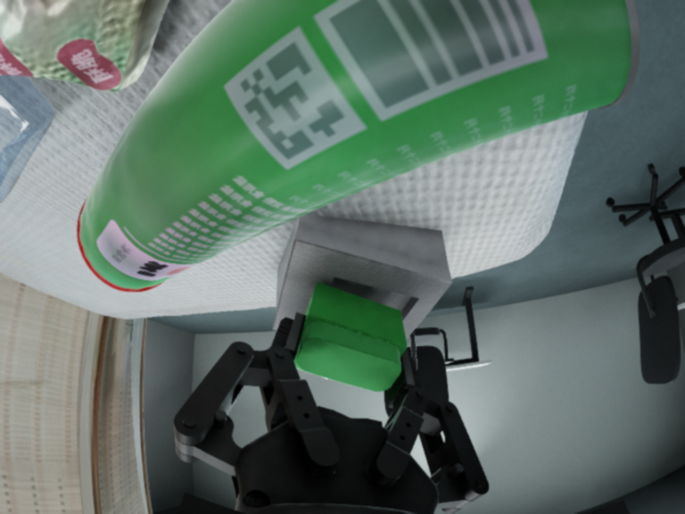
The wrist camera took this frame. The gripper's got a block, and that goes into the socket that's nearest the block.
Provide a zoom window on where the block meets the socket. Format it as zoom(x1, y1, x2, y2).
zoom(250, 240, 470, 460)
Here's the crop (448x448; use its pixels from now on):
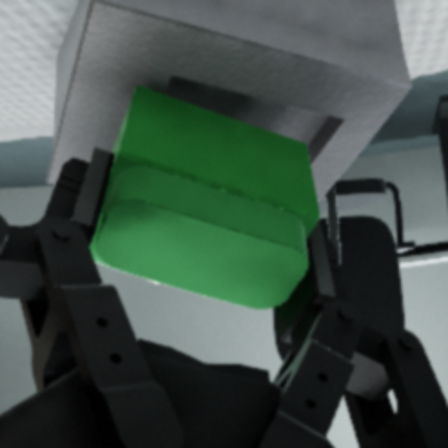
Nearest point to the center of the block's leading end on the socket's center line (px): [230, 182]

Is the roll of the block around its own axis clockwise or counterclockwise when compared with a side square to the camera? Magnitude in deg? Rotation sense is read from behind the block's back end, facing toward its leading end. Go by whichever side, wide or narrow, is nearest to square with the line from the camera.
17° clockwise
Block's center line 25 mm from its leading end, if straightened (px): [188, 243]

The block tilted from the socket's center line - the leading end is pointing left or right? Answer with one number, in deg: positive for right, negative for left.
0
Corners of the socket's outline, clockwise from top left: [171, 75], [344, 119], [276, 208], [129, 176]
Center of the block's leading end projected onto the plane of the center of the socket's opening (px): [195, 149]
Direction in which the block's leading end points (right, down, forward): [0.05, -0.40, 0.92]
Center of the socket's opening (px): [231, 150]

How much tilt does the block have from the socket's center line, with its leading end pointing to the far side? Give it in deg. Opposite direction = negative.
+18
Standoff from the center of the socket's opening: 14 mm

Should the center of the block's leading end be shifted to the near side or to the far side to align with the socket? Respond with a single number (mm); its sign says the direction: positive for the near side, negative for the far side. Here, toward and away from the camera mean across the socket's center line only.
0

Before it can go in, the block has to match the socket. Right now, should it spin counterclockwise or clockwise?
counterclockwise

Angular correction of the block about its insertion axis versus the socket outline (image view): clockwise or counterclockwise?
counterclockwise
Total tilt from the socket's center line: 18°
